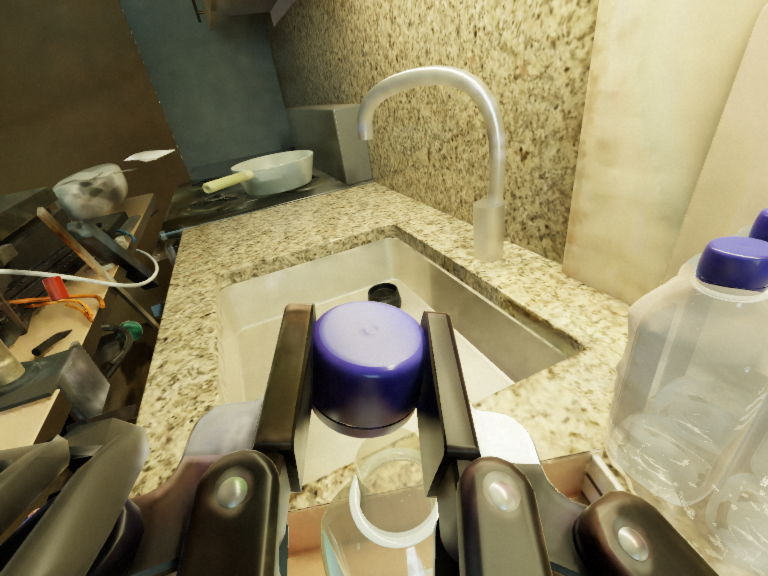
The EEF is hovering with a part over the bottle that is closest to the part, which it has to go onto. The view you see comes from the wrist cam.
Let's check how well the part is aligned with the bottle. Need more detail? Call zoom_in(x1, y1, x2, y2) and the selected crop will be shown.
zoom_in(210, 280, 490, 560)
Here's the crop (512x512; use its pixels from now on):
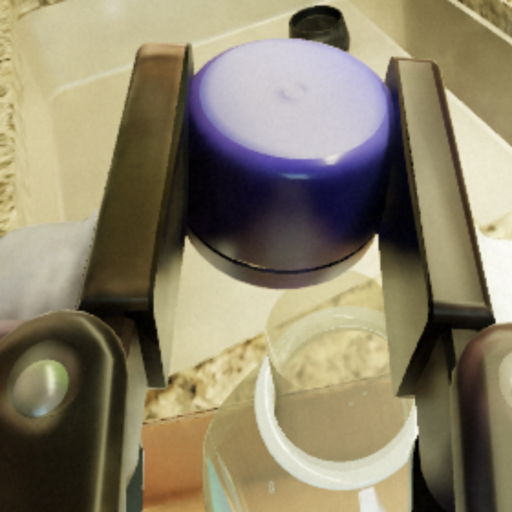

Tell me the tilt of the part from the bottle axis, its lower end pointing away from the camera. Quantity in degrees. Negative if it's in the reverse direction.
5

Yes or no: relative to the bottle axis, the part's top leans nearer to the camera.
Yes

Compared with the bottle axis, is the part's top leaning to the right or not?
Yes

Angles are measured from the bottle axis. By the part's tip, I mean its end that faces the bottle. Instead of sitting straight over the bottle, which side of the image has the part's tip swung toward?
Left

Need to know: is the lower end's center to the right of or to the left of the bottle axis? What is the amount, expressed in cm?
0.37 cm left

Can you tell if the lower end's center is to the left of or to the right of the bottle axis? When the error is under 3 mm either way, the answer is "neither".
Left

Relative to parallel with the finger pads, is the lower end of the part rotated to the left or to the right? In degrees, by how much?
1 degree left

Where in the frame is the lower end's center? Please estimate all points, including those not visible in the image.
(280, 205)

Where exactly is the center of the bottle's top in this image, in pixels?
(330, 324)

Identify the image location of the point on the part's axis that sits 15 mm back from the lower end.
(289, 130)

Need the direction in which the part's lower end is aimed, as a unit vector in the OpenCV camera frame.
[-0.11, 0.84, 0.53]

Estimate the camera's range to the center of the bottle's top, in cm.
12.5 cm

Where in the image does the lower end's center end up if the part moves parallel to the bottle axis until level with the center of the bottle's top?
(309, 328)

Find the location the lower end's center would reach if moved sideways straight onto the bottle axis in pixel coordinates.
(305, 201)

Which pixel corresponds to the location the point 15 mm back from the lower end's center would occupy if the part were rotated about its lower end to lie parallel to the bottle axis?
(262, 128)
